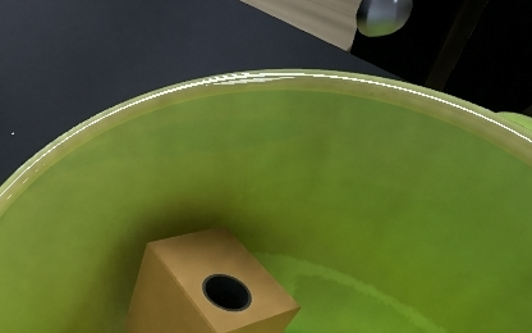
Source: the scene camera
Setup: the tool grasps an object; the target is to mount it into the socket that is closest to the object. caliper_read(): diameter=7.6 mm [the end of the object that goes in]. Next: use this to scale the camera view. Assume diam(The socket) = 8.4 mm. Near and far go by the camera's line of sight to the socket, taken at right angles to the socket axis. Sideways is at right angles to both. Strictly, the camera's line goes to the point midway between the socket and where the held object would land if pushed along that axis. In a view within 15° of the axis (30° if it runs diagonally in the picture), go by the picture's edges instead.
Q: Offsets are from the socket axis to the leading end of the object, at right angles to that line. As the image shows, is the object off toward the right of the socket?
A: Yes

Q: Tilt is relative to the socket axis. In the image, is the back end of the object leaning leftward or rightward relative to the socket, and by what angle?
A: Leftward, 23°

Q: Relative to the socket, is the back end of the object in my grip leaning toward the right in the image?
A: No

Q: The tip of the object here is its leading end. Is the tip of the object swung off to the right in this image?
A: Yes.
